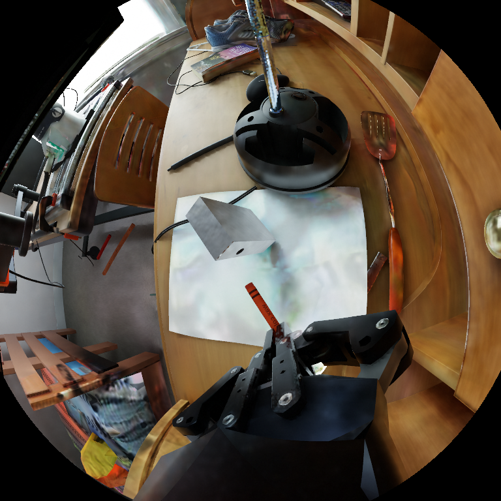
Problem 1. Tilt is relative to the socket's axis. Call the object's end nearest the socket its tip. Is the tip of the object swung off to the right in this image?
Yes.
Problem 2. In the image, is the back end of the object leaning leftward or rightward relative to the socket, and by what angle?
Leftward, 4.1°
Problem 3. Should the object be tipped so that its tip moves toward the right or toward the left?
Its tip should move toward the left.
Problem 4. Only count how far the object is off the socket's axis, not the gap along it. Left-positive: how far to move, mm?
-12.1 mm
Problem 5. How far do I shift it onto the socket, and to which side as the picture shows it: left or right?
12.1 mm to the right
